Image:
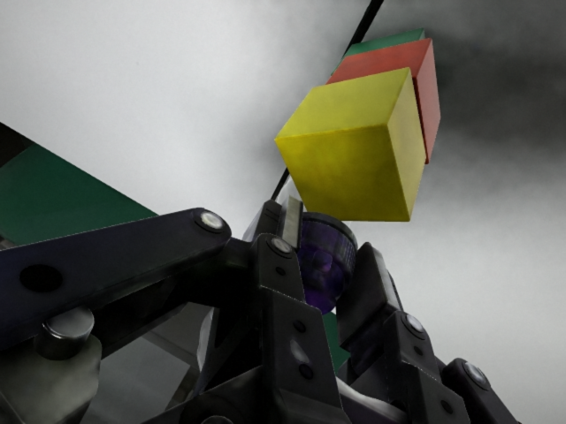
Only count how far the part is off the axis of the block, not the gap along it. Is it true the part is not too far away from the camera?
No
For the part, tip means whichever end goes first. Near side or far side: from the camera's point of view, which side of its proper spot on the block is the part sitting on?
Far side
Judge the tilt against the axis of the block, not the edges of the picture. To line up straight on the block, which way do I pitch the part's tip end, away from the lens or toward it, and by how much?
Toward the lens, 7°
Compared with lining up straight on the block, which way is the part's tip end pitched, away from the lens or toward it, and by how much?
Away from the lens, 7°
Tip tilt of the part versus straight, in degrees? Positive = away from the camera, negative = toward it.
+7°
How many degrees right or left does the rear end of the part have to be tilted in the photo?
6° left.
